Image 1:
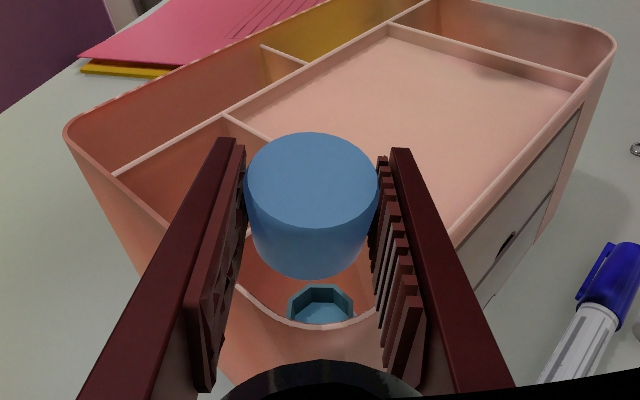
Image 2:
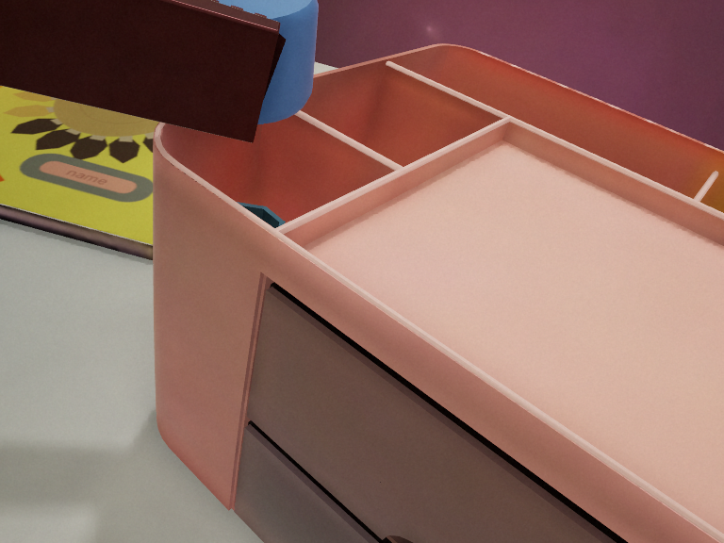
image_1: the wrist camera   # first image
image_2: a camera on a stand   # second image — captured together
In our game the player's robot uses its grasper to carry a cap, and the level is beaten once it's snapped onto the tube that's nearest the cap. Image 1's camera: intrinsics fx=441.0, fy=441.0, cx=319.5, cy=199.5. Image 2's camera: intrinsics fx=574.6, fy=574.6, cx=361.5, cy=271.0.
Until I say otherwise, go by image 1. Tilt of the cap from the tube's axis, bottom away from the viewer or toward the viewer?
Away
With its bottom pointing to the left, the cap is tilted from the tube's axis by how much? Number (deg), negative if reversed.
6
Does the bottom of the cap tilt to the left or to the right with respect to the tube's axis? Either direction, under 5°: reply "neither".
Left
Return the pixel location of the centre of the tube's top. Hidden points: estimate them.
(319, 311)
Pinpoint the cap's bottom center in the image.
(308, 235)
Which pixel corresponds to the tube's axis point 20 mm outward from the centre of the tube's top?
(314, 268)
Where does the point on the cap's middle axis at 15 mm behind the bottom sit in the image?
(311, 195)
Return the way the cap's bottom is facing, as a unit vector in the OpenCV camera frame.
[-0.06, 0.64, 0.77]
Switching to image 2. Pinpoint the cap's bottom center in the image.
(251, 94)
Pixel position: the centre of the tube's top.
(244, 224)
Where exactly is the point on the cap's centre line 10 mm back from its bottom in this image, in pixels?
(247, 48)
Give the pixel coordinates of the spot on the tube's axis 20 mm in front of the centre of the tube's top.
(249, 151)
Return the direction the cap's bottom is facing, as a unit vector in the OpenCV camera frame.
[-0.07, 0.69, 0.72]
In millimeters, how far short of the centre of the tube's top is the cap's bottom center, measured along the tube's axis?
33 mm
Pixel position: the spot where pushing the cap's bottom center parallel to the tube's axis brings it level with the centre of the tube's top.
(242, 222)
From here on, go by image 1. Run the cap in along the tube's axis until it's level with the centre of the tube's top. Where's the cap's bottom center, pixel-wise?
(317, 313)
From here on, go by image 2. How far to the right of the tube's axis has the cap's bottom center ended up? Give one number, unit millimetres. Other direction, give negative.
-1
